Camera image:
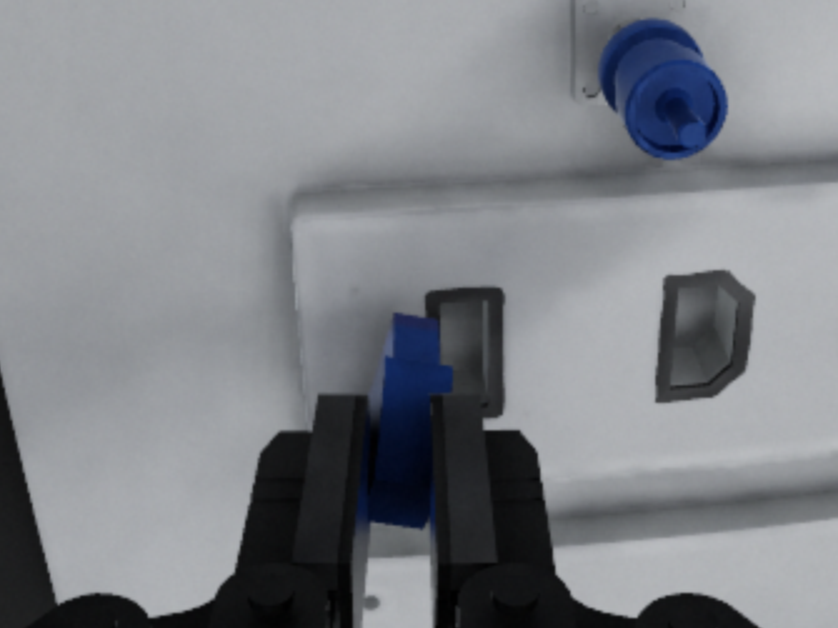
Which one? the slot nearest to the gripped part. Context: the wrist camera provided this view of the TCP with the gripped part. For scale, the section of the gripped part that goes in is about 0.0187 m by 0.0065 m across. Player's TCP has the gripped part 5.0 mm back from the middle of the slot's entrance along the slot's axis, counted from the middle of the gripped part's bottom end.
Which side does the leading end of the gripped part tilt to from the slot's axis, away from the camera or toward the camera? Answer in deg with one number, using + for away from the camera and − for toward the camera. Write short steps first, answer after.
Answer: Leading end at [402, 358]
20 mm back along its center line: [400, 467]
If it were straight, that would be at [408, 440]
The difference has a component of 29.1 px away from the camera
At about 5.84 px/mm, that's 29.1 / 5.84 = 5.0 mm
Its tail end leans asin(5.0 / 20) = 14° that way, so its leading end points toward the camera
=> -14

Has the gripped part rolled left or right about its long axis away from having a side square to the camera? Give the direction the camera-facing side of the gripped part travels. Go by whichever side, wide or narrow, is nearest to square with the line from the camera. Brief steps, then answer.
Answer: Across its leading end, its midline runs from [380, 354] to [423, 361]
Square to the camera, that would run from [380, 358] to [424, 358]
So it's rolled about 12° right
=> Right

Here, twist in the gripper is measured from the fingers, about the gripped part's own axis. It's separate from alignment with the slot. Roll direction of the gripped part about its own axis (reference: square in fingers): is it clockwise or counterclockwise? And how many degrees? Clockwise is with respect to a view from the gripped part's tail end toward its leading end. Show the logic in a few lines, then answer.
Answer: Across its leading end, its midline runs from [380, 354] to [423, 361]
Square in the fingers, that would run from [380, 358] to [424, 358]
So it's rolled about 13° clockwise
=> Clockwise, 13°

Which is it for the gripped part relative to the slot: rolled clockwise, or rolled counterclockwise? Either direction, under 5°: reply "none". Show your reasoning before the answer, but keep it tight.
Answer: Across its leading end, its midline runs from [380, 354] to [423, 361]
Matched to the slot, that would run from [380, 358] to [424, 357]
So it's rolled about 14° clockwise
=> Clockwise

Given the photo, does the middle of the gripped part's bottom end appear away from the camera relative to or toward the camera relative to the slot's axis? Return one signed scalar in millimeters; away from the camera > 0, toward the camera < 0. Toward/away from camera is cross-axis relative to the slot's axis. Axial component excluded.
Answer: -4.3

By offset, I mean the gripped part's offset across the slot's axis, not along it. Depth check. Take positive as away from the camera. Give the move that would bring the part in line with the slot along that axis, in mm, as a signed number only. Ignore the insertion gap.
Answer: +4.3
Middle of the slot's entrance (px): [465, 356]
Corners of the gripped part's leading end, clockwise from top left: [394, 311], [438, 318], [409, 401], [368, 394]
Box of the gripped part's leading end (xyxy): [368, 311, 438, 401]
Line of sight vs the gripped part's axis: 48°
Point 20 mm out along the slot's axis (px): [476, 435]
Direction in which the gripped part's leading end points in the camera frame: [0.09, -0.63, 0.77]
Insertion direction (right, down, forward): [0.06, -0.40, 0.91]
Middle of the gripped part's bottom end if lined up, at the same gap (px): [467, 375]
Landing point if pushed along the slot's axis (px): [401, 339]
